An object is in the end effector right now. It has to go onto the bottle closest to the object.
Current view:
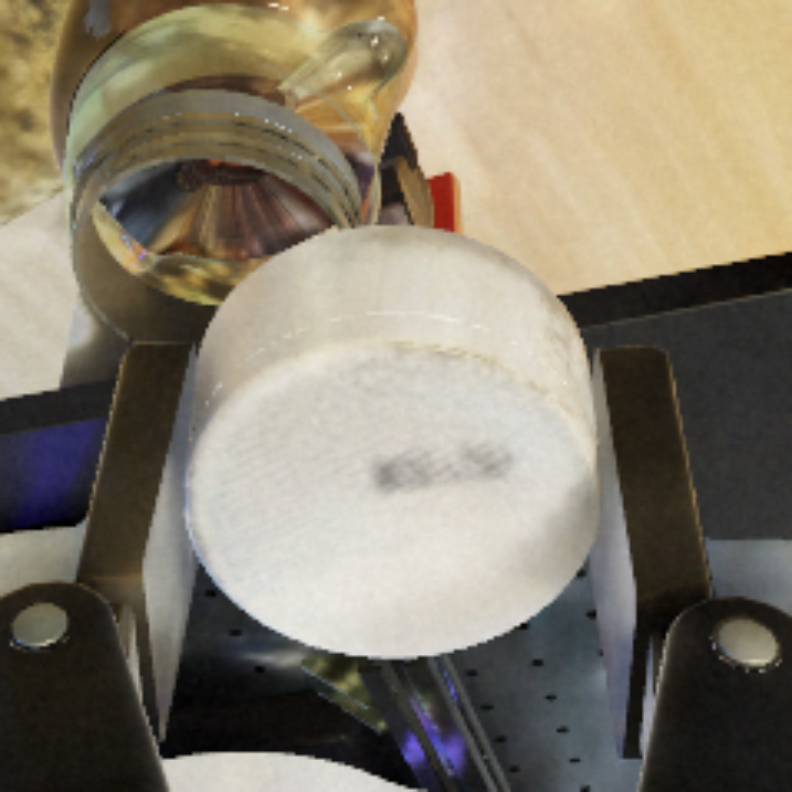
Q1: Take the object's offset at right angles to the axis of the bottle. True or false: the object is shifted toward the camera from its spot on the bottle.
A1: True
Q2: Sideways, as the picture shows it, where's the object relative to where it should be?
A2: Too far right
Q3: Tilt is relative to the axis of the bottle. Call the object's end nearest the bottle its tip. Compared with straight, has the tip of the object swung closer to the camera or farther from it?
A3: farther
